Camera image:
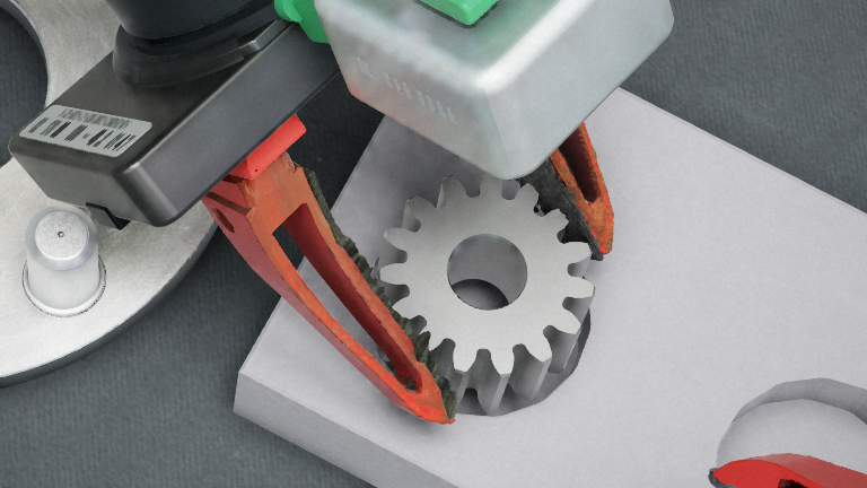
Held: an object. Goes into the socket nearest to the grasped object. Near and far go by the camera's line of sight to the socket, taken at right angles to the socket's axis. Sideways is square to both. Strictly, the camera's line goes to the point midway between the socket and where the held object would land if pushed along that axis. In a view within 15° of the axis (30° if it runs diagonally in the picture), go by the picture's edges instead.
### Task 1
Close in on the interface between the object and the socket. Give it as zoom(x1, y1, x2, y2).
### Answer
zoom(260, 110, 630, 480)
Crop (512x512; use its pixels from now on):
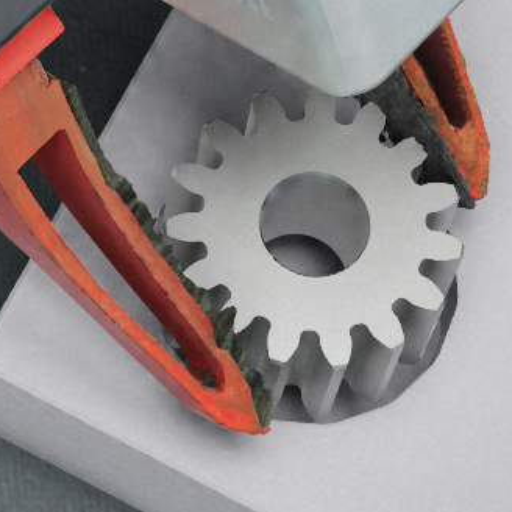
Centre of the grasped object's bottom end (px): [296, 283]
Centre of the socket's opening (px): [303, 273]
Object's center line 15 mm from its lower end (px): [307, 248]
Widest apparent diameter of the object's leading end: 288 px
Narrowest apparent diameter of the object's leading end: 269 px
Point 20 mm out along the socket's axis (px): [322, 228]
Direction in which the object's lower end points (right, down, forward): [-0.09, 0.35, 0.93]
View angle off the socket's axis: 21°
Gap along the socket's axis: 1 mm
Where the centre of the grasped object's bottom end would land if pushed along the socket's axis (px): [295, 284]
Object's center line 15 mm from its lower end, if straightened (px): [310, 249]

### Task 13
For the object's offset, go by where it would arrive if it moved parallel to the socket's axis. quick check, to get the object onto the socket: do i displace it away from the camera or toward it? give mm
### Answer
away from the camera, 2 mm

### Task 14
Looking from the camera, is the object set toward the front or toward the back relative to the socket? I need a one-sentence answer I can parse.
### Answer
It is set toward the front.

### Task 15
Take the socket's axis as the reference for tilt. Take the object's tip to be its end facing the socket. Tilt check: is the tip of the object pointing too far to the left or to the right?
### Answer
right

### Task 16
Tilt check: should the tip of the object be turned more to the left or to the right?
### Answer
left

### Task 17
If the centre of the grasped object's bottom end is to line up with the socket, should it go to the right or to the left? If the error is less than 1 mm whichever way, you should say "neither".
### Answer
neither
